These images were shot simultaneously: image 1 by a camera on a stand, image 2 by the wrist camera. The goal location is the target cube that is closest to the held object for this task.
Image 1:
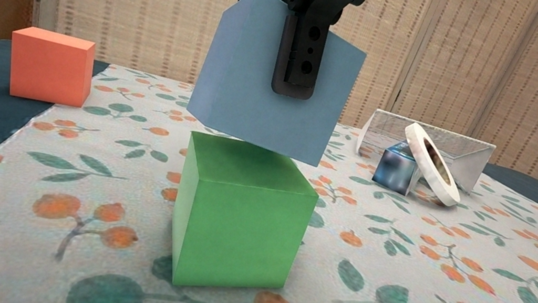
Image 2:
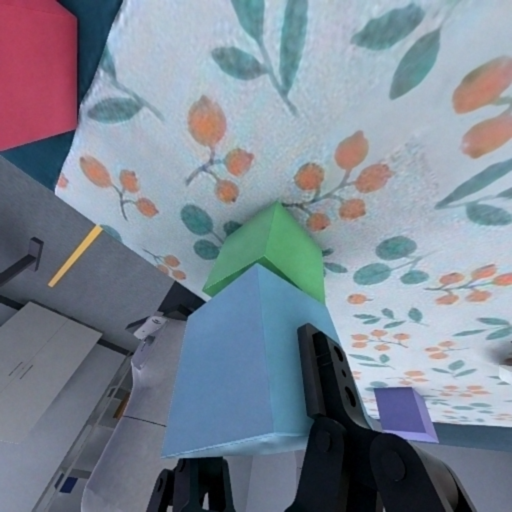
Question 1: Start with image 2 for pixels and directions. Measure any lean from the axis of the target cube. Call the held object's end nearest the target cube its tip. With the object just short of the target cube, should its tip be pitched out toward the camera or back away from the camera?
Out toward the camera
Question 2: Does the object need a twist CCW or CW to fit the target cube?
It needs a 2° twist CW.
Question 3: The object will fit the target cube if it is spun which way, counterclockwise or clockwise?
clockwise
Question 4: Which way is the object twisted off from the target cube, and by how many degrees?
Counterclockwise, 2°
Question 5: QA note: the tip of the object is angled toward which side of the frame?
Left
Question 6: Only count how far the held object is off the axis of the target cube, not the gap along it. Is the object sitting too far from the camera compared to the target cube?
No
